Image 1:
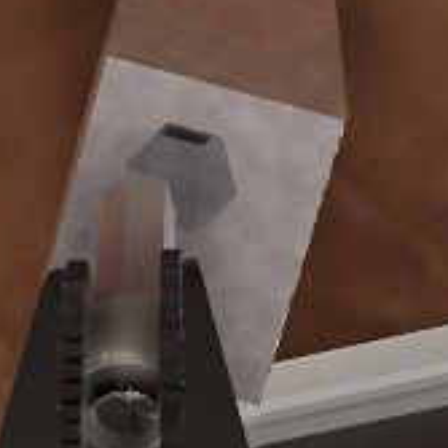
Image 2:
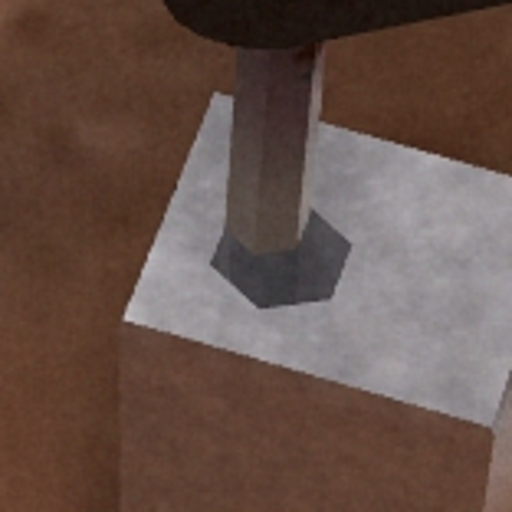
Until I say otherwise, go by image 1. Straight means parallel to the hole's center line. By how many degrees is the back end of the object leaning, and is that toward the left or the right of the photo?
2°, toward the right.
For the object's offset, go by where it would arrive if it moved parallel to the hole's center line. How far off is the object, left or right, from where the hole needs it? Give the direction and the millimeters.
2 mm left
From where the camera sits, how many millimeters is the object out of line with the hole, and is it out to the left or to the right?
2 mm, to the left
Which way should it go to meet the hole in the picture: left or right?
Right
